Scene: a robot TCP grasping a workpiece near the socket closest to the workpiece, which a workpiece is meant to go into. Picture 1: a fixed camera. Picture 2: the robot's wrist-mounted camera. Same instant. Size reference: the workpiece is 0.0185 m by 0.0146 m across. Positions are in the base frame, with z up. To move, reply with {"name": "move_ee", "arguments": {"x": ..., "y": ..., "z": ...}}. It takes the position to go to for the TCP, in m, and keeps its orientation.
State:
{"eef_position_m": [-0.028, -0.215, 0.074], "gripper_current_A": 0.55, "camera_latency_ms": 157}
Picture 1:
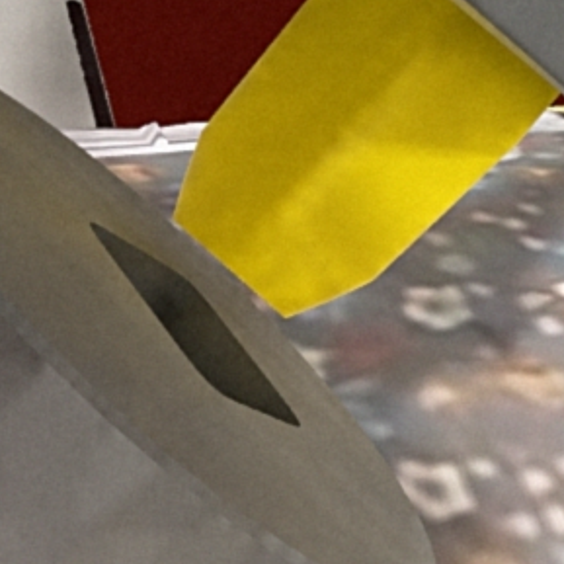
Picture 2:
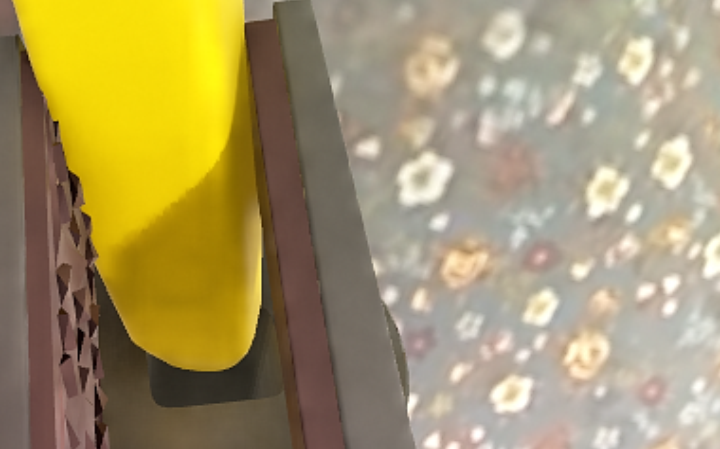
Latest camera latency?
157 ms
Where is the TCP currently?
[-0.028, -0.215, 0.074]
